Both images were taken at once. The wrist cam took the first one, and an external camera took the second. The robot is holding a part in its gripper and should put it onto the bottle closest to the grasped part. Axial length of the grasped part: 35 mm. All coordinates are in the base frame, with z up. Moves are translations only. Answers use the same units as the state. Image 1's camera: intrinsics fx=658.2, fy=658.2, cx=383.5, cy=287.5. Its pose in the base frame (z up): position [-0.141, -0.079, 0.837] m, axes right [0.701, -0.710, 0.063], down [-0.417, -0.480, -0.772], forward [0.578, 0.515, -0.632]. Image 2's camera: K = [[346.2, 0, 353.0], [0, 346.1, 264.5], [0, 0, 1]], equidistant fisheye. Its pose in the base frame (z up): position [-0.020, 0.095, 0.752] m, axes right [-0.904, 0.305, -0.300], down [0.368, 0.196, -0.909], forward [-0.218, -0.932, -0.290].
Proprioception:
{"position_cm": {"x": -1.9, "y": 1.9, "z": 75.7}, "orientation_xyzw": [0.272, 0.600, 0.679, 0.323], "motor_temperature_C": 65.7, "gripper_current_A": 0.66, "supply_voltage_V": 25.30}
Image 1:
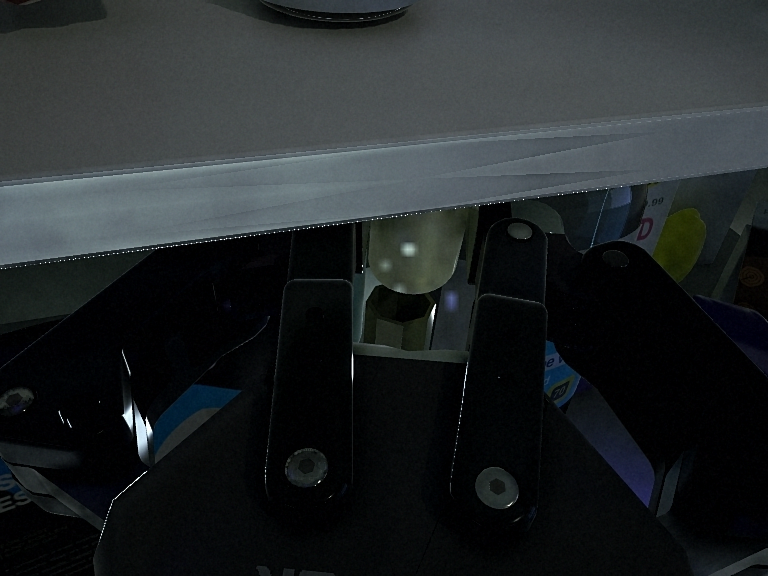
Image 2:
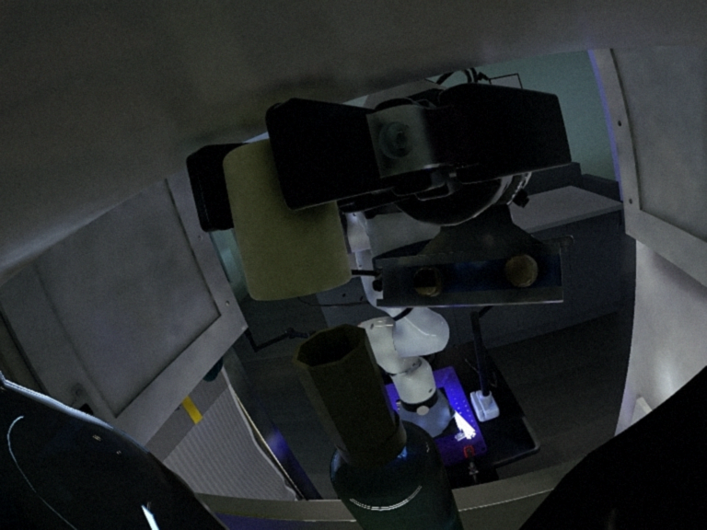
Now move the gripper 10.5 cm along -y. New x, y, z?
{"x": -1.9, "y": -8.6, "z": 75.7}
